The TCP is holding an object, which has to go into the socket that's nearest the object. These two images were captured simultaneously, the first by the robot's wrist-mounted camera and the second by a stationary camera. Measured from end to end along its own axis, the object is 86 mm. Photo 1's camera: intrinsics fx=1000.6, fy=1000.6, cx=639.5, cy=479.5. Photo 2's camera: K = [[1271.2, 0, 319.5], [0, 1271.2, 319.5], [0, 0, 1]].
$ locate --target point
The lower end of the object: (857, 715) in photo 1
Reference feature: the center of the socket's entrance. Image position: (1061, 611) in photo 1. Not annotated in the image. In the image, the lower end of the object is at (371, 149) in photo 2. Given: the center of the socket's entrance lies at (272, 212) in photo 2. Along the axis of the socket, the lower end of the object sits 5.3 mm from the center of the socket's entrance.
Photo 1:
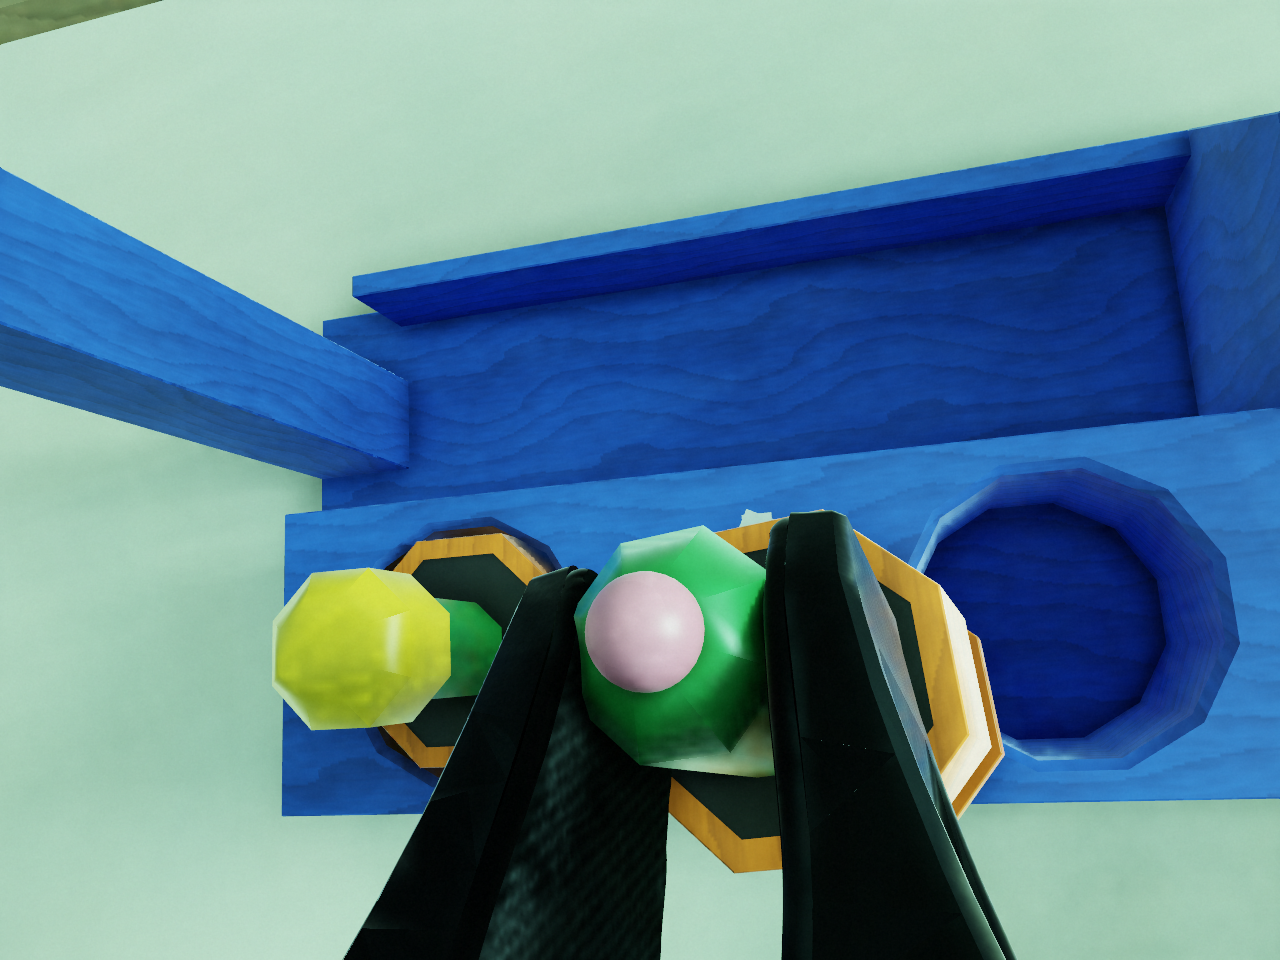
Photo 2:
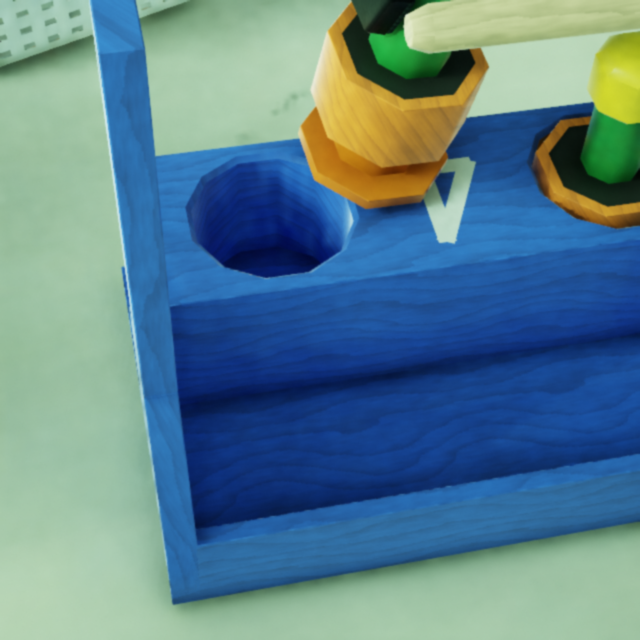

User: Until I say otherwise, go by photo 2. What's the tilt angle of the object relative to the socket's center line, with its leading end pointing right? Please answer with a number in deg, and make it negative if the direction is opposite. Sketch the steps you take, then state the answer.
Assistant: Leading end at (371, 149)
30 mm back along its center line: (397, 79)
If it were straight, that would be at (379, 68)
The difference has a component of 18.8 px right
At about 3.75 px/mm, that's 18.8 / 3.75 = 5.0 mm
Its back end leans asin(5.0 / 30) = 10° that way, so its leading end points left
Answer: -10
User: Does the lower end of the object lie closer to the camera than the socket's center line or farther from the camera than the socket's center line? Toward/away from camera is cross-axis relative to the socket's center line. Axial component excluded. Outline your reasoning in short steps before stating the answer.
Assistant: Leading end at (371, 149), socket at (272, 212)
Gap along the axis ≈ 5.3 mm
Pushed straight in, it lands at (370, 163)
Its miss has a component of 53.7 px farther from the camera
Scale that way ≈ 2.54 px/mm
Offset = 53.7 / 2.54 = 21.1 mm
Answer: Farther
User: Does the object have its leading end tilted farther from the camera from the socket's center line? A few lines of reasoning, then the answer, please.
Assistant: Leading end at (371, 149)
30 mm back along its center line: (397, 79)
If it were straight, that would be at (379, 68)
The difference has a component of 8.1 px closer to the camera
At about 2.49 px/mm, that's 8.1 / 2.49 = 3.3 mm
Its back end leans asin(3.3 / 30) = 6° that way, so its leading end points farther from the camera
Answer: Yes
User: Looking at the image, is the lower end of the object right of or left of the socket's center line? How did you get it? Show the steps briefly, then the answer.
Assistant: Leading end at (371, 149), socket at (272, 212)
Gap along the axis ≈ 5.3 mm
Pushed straight in, it lands at (370, 163)
Its miss has a component of 95.9 px right
Scale that way ≈ 3.52 px/mm
Offset = 95.9 / 3.52 = 27.2 mm
Answer: Right
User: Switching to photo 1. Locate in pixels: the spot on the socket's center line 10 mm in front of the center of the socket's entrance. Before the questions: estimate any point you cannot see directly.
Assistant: (1070, 608)
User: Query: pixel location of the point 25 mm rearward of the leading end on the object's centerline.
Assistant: (816, 699)
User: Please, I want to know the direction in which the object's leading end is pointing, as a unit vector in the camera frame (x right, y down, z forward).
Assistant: [0.41, 0.29, 0.87]
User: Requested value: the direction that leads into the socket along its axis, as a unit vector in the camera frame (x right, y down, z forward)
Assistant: [0.27, 0.16, 0.95]
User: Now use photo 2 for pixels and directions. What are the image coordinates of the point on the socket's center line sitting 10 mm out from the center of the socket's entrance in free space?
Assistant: (272, 187)
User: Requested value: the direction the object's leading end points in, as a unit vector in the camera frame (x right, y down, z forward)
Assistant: [-0.20, 0.51, 0.84]
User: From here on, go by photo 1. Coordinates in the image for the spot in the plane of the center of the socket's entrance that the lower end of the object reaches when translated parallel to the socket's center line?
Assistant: (859, 713)
